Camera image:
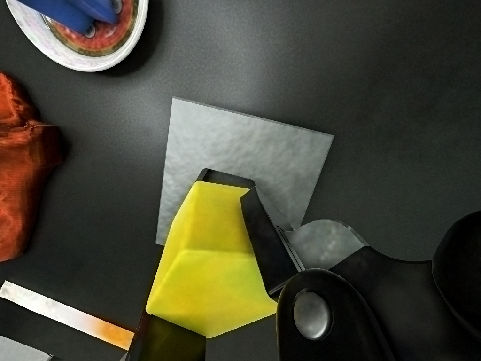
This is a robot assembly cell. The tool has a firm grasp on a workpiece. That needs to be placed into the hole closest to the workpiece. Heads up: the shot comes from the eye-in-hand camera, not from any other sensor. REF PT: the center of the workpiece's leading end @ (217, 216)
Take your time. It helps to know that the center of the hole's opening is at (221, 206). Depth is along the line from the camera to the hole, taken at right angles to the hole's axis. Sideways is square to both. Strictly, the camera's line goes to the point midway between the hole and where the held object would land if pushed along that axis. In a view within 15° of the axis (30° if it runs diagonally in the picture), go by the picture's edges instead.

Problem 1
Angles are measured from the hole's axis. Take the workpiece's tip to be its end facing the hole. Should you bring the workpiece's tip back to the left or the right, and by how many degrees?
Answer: The right, 15°
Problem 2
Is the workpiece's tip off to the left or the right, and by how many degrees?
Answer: The left, 15°
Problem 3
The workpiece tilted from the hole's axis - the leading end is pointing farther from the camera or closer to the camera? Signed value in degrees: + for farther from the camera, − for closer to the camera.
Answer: -3
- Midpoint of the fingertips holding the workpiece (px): (221, 238)
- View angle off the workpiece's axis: 36 degrees
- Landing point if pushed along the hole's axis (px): (222, 206)
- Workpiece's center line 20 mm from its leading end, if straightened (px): (206, 241)
